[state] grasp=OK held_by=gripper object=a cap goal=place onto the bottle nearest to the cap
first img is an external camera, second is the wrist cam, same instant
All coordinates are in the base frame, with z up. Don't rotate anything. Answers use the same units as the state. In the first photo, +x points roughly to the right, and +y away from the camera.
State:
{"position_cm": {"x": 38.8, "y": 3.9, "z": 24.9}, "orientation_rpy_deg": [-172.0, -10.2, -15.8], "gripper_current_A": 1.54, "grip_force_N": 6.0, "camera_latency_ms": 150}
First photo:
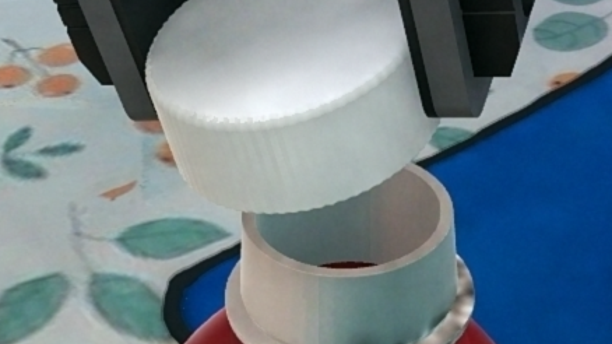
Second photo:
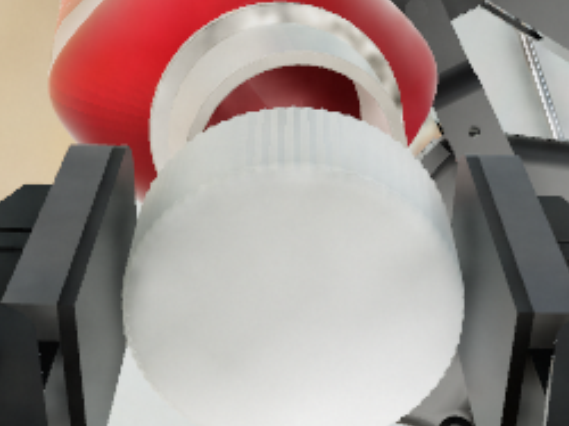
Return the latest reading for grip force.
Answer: 6.0 N
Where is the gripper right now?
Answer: {"x": 38.8, "y": 3.9, "z": 24.9}
